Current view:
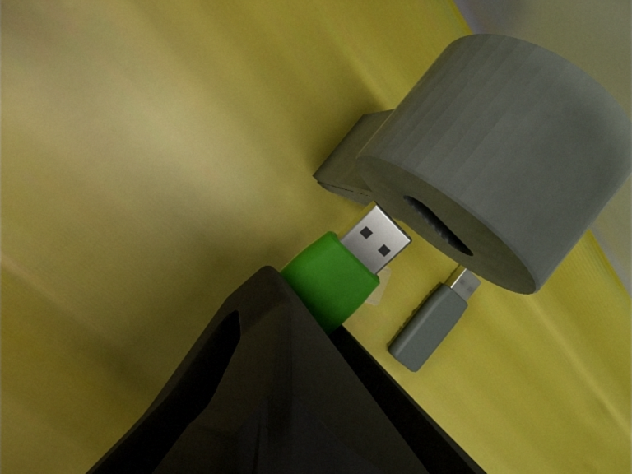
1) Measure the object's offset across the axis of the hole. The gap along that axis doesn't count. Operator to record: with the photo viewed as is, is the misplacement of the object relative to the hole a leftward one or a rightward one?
Leftward

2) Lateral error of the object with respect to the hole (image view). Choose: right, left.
Left

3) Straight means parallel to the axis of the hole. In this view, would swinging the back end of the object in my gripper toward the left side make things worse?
Yes

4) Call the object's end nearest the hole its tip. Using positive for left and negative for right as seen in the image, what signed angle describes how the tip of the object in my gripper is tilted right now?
-8°

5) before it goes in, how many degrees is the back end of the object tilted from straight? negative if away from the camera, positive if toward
-11°
